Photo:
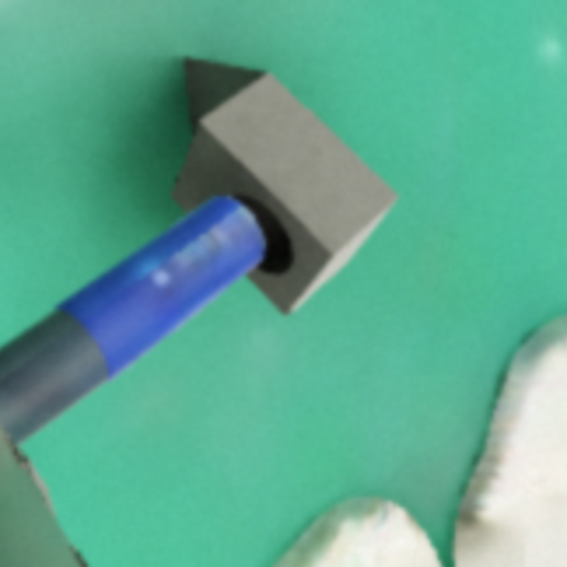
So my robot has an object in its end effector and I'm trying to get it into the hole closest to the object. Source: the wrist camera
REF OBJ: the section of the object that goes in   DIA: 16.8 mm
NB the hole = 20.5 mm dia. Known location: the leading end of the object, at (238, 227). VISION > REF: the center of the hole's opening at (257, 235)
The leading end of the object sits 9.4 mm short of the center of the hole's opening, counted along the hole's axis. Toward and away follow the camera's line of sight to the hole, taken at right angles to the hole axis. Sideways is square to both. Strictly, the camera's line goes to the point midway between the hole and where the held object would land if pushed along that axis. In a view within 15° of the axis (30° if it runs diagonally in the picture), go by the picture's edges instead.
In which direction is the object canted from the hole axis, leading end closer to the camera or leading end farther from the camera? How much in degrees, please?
closer, 1.1 degrees
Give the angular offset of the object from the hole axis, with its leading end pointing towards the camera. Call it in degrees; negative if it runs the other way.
1.1
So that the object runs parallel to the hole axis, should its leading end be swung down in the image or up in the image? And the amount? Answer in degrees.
up, 0.8 degrees
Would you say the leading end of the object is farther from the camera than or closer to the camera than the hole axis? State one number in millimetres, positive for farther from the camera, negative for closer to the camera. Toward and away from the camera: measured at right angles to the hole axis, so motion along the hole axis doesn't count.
-11
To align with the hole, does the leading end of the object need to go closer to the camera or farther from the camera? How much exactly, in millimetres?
farther, 11 mm
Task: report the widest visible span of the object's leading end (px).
80 px
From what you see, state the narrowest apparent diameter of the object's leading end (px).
41 px
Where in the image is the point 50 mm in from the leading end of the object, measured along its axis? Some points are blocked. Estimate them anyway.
(48, 367)
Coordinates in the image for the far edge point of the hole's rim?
(238, 250)
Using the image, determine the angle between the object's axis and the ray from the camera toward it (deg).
58.8 degrees
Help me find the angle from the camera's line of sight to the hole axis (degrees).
57.1 degrees
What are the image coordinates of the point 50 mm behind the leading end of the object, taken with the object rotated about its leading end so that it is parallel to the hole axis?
(52, 369)
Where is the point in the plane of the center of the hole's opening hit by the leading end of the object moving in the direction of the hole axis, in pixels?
(267, 204)
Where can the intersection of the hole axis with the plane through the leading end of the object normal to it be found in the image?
(229, 258)
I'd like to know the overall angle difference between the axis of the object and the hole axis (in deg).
1.3 degrees
